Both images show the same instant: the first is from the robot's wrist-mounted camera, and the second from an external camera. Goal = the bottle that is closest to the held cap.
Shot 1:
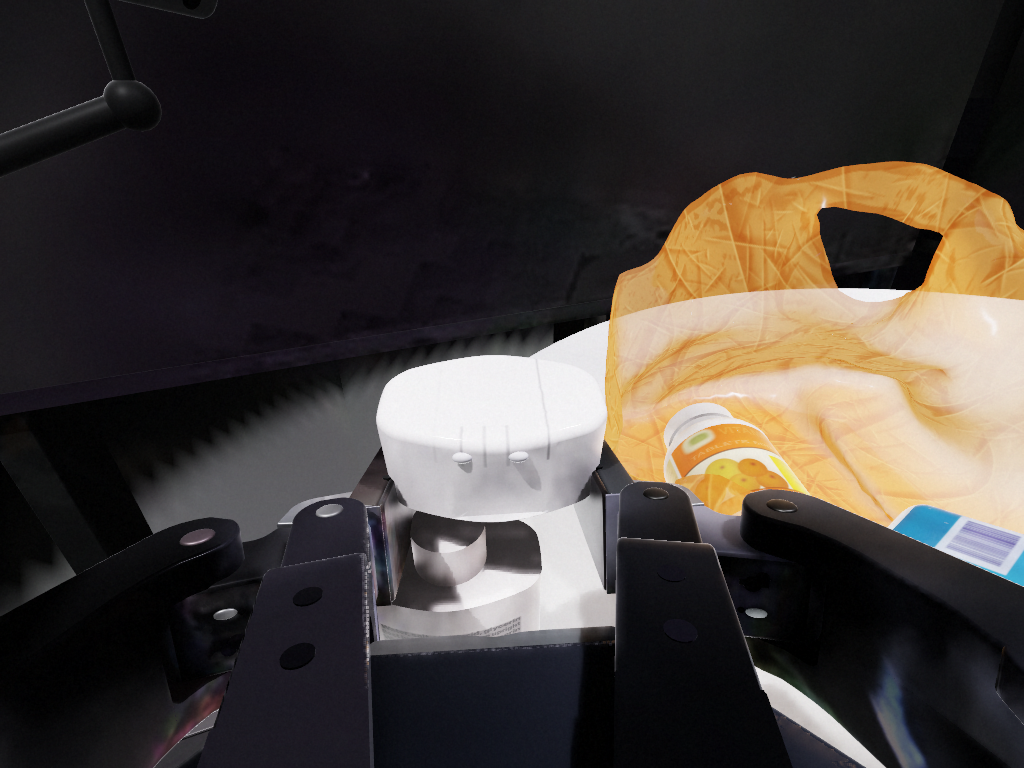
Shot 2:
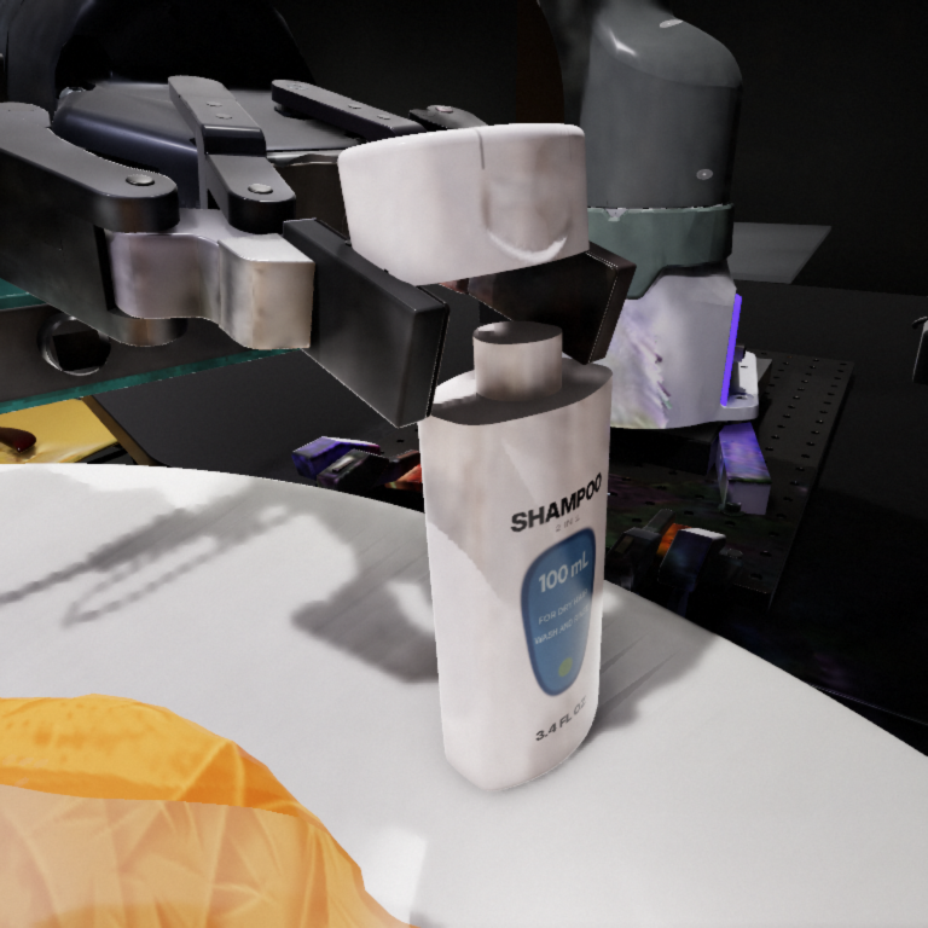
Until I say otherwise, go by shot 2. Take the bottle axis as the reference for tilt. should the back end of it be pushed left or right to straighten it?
right
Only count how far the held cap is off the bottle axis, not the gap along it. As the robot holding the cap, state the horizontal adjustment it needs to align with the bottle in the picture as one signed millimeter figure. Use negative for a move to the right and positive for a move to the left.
-6.9 mm
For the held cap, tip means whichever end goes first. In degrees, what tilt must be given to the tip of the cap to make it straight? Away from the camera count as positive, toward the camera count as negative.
+3°
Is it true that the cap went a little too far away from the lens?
No
